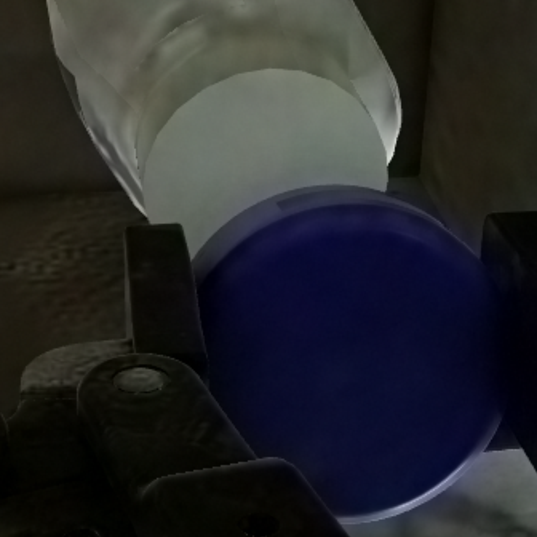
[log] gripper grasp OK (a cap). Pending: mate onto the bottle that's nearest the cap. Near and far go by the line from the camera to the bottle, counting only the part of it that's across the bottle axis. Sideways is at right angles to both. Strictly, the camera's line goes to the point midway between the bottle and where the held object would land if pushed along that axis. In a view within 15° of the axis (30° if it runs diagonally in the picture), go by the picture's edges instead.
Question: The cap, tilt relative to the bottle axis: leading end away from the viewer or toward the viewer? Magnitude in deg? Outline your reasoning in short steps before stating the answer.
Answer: If it were straight, the cap would be seen about 32° from end-on
It's seen about 19° from end-on
Its rear end leans 32 - 19 = 13° toward the viewer, so its leading end points away from the viewer
=> 13° away
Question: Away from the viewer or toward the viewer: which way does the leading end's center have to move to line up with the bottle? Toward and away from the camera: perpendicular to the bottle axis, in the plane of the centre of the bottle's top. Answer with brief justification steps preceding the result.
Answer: Leading end at (323, 333), bottle at (265, 185)
Gap along the axis ≈ 34.6 mm
Pushed straight on, it lands at (281, 219)
Its miss has a component of 38.1 px away from the viewer
Scale that way ≈ 6.02 px/mm
Offset = 38.1 / 6.02 = 6.3 mm
=> toward
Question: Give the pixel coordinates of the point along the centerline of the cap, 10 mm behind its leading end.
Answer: (337, 356)
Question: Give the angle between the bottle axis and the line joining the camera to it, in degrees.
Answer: 25
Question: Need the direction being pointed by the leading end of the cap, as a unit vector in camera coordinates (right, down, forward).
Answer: [0.00, -0.26, 0.97]
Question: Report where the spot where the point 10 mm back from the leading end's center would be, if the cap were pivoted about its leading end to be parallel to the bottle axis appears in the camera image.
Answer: (338, 374)
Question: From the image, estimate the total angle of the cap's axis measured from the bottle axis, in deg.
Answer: 14
